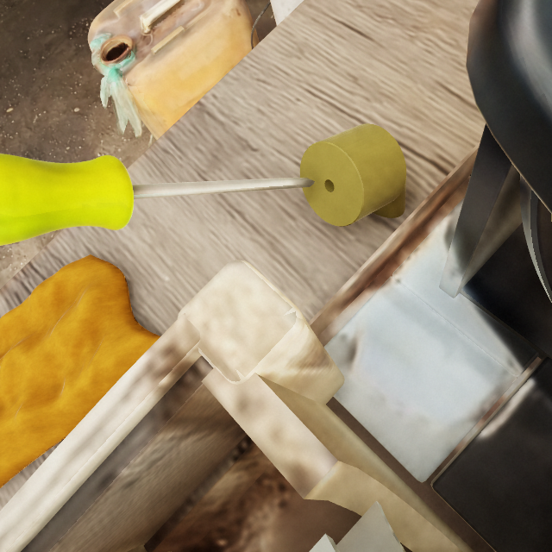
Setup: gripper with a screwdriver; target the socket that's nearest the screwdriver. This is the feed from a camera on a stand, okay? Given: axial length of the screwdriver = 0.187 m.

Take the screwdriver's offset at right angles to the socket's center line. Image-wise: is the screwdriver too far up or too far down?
Too far up
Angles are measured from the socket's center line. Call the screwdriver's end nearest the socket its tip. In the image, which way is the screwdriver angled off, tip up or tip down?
Tip down
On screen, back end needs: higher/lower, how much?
Lower, 14°
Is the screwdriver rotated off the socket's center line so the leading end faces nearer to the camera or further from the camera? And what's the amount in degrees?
further, 11°
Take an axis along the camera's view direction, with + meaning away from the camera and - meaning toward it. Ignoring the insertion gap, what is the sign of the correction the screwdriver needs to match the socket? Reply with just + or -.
-
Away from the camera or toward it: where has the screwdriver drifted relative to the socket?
Away from it
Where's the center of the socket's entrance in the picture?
[329, 185]
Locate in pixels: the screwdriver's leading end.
[313, 181]
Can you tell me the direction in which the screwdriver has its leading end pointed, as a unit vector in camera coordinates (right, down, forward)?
[0.72, -0.17, 0.67]
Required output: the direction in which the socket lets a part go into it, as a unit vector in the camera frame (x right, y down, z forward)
[0.76, -0.43, 0.49]
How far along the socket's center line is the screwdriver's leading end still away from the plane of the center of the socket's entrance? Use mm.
1.2 mm
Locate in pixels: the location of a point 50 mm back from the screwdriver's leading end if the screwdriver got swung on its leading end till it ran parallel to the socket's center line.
[229, 220]
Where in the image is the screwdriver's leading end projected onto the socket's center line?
[327, 186]
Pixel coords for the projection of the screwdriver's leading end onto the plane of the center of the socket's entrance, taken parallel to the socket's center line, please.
[315, 181]
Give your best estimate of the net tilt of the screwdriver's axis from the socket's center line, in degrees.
18°
